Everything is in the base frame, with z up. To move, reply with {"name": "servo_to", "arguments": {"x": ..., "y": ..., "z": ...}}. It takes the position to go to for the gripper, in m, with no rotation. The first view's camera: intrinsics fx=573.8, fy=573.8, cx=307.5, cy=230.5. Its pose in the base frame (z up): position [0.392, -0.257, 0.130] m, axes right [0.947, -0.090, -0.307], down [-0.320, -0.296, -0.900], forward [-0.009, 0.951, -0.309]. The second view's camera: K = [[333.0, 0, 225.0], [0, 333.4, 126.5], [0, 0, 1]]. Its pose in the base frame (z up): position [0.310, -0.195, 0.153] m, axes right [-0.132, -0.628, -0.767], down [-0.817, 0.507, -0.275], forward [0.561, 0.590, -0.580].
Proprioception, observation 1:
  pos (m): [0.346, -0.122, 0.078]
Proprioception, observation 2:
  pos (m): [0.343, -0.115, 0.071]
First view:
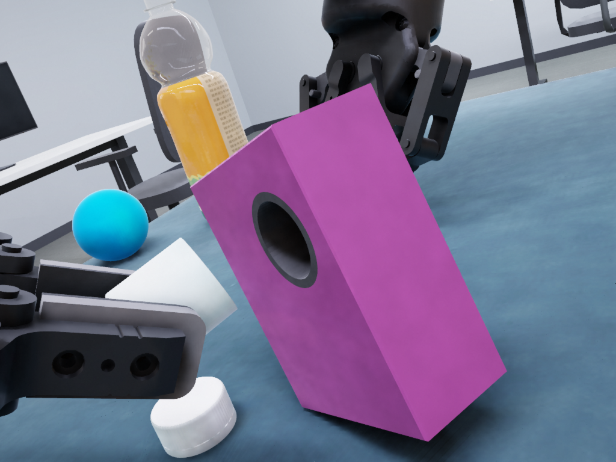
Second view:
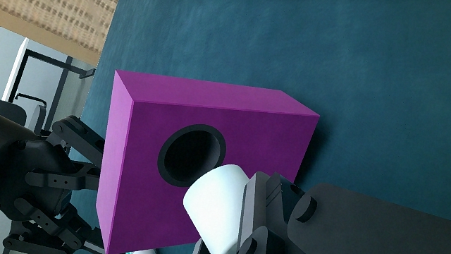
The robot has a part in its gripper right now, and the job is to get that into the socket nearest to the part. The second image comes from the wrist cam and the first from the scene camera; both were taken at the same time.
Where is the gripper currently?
[0.343, -0.115, 0.071]
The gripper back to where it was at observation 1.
{"name": "servo_to", "arguments": {"x": 0.346, "y": -0.122, "z": 0.078}}
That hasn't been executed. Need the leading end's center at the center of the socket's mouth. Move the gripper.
{"name": "servo_to", "arguments": {"x": 0.364, "y": -0.101, "z": 0.068}}
